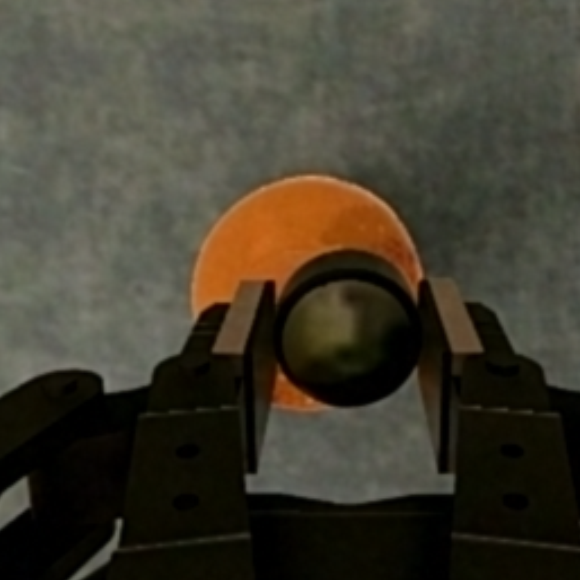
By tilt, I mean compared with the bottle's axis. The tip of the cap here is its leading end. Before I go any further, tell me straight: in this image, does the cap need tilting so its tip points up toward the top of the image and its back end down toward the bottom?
No
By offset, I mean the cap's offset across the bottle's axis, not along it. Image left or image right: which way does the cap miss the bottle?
Image right
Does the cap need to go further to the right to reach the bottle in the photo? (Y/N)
N
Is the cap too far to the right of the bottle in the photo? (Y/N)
Y
